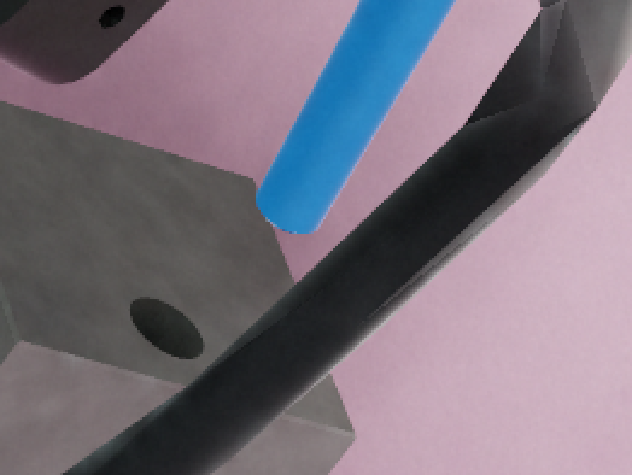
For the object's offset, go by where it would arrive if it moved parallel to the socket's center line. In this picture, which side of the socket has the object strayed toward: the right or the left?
It has strayed toward the right.

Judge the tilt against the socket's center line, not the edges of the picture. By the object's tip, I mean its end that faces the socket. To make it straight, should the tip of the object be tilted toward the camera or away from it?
The tip should be tilted 7° toward the camera.

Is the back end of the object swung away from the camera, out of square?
No

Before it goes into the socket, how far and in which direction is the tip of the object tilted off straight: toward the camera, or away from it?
7° away from the camera

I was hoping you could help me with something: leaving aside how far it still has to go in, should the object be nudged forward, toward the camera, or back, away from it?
back

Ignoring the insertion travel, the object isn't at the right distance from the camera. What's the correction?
Move it farther from the camera.

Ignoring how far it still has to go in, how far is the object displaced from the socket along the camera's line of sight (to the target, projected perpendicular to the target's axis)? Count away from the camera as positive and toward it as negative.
-5.3 mm

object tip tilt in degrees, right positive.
6
